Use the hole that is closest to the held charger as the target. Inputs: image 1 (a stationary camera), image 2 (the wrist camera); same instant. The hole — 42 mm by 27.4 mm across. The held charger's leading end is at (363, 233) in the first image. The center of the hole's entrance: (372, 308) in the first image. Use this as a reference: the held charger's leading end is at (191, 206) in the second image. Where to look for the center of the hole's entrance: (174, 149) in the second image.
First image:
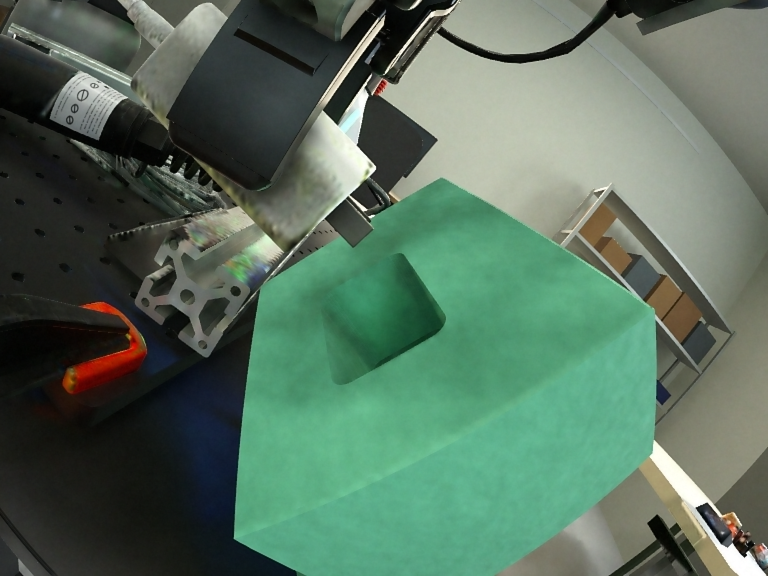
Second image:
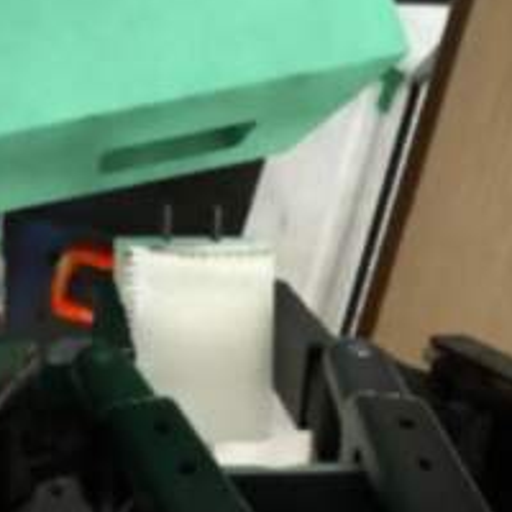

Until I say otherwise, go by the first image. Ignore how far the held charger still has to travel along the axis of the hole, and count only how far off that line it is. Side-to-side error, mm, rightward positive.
7.6 mm
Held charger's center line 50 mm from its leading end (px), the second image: (189, 401)
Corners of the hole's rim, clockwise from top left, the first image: (319, 297), (400, 249), (451, 324), (332, 392)
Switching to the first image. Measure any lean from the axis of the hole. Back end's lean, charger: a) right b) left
b
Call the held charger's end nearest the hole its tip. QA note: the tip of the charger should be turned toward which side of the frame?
Left
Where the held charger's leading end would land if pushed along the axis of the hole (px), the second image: (175, 142)
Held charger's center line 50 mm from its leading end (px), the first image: (213, 78)
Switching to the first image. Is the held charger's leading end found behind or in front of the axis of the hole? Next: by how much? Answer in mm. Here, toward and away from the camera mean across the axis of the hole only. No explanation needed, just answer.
Behind, 0.4 mm
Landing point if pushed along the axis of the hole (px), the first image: (398, 291)
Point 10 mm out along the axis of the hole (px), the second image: (183, 184)
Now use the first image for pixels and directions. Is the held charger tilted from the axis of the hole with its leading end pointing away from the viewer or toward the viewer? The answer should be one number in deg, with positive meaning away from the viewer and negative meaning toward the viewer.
-13.3
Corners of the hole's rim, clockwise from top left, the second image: (101, 151), (262, 118), (236, 147), (98, 176)
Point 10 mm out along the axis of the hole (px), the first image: (351, 277)
